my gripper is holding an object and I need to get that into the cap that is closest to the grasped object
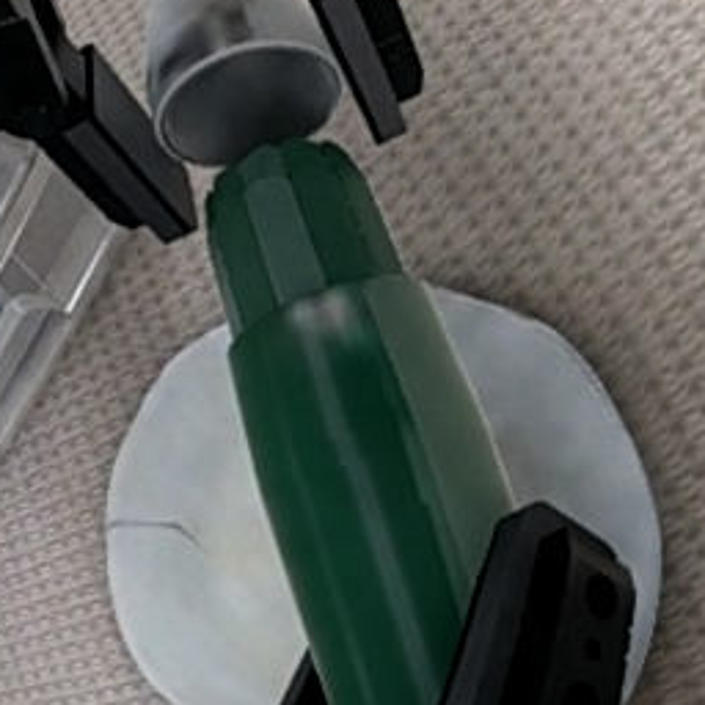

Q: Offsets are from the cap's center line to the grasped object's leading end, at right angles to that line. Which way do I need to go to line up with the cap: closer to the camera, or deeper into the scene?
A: Closer to the camera.
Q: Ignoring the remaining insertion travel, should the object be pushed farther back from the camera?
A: No.
